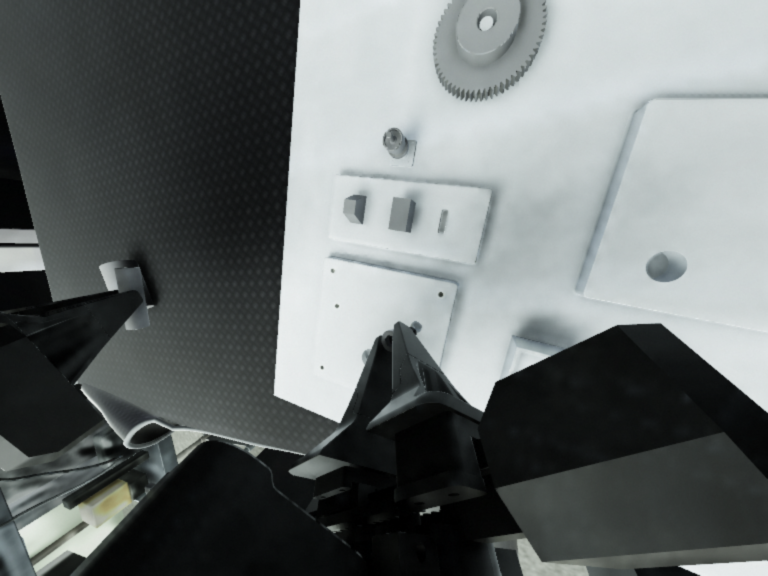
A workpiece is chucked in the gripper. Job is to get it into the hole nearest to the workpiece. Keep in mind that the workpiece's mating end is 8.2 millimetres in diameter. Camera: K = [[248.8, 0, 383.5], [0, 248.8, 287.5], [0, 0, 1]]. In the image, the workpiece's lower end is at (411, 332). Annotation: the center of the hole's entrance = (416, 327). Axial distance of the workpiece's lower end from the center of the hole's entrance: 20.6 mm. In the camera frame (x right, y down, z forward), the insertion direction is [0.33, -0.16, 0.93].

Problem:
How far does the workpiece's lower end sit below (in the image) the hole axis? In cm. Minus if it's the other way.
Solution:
-0.26

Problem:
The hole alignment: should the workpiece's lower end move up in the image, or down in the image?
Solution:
Down

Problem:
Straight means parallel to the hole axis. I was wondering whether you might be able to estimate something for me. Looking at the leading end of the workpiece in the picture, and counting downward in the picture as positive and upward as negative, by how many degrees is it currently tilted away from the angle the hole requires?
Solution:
+6°
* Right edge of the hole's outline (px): (421, 327)
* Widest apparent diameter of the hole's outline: 12 px
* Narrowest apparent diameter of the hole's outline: 11 px
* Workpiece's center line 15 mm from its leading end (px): (400, 336)
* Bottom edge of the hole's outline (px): (416, 332)
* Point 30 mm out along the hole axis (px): (406, 340)
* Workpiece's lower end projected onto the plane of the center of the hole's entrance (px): (417, 323)
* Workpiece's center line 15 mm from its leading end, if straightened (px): (406, 340)
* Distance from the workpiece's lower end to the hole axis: 0.27 cm
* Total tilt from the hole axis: 15 degrees
